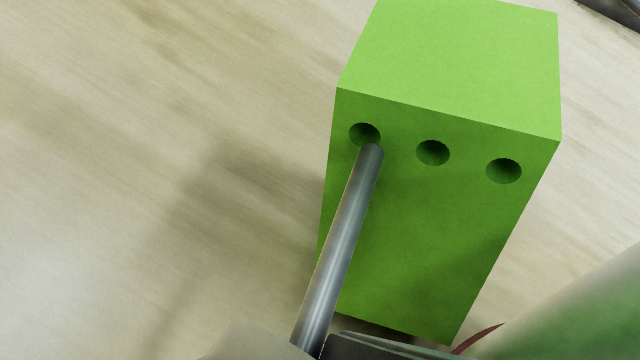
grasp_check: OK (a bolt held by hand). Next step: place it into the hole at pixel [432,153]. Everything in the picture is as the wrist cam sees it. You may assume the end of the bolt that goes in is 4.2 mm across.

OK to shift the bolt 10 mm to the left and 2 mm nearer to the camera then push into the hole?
No. That move goes the wrong way. Tilt the bolt's rear end 4 degrees nearer to the camera, pivoting on its leading end. Shift the bolt 10 mm to the right and 2 mm nearer to the camera. Then guide it straight in.
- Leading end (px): (373, 148)
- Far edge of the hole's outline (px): (428, 165)
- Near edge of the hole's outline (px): (436, 140)
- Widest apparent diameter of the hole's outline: 35 px
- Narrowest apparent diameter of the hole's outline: 26 px
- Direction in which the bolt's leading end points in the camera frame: [0.30, -0.71, 0.64]
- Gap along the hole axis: 1 mm
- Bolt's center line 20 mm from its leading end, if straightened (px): (342, 238)
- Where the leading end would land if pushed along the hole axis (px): (374, 144)
